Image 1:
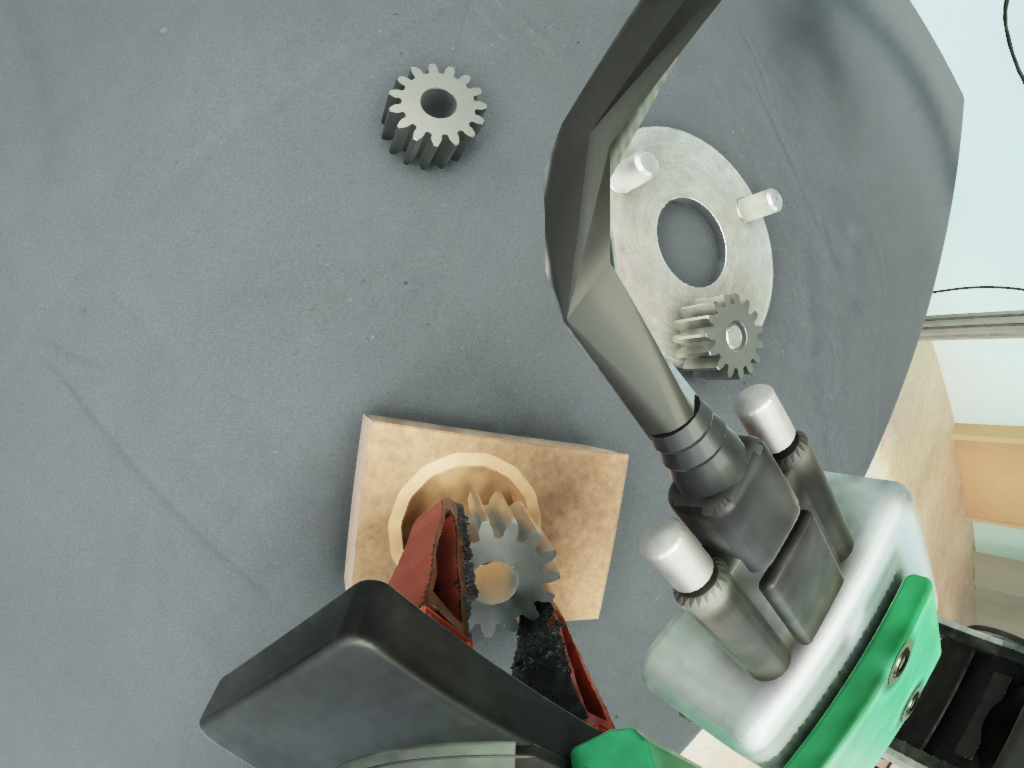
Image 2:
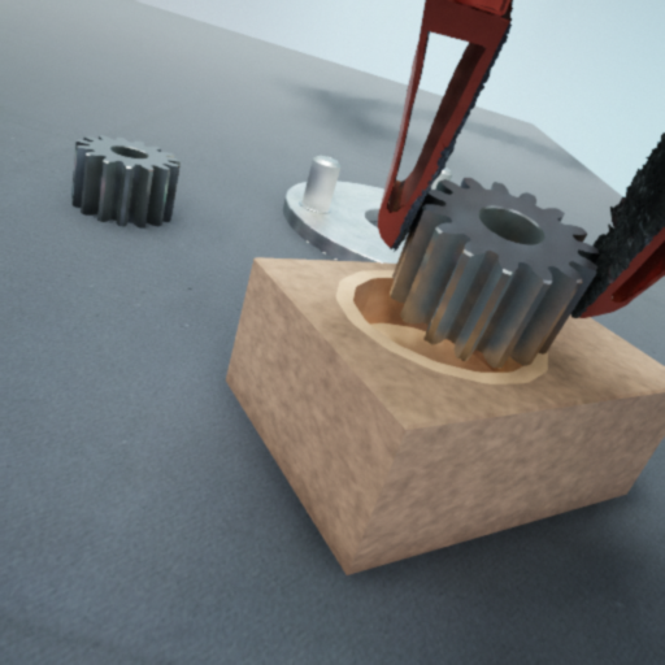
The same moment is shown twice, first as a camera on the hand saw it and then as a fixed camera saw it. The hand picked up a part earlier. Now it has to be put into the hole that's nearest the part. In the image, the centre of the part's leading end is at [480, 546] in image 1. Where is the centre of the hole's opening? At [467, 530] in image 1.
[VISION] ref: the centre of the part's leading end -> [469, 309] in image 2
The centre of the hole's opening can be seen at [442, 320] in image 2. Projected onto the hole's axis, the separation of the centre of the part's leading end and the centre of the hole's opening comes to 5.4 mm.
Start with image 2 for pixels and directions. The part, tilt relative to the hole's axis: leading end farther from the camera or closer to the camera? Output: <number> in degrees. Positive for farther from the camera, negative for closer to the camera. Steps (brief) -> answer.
If it were straight, the part would be seen about 69° from end-on
It's seen about 57° from end-on
Its tail end leans 69 - 57 = 12° closer to the camera, so its leading end points farther from the camera
Answer: 12
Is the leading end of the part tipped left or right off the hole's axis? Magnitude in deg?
Left, 3°
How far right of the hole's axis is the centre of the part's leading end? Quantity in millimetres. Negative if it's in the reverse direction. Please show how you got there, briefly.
Leading end at [469, 309], hole at [442, 320]
Gap along the axis ≈ 5.4 mm
Pushed straight in, it lands at [462, 327]
Its miss has a component of 21.2 px right
Scale that way ≈ 3.95 px/mm
Offset = 21.2 / 3.95 = 5.4 mm
Answer: 5.4
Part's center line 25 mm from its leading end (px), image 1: [493, 583]
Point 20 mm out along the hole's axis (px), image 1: [485, 547]
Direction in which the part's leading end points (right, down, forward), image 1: [-0.21, -0.15, 0.97]
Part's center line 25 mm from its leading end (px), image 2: [511, 226]
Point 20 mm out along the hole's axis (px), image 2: [470, 249]
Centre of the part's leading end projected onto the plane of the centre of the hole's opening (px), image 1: [476, 541]
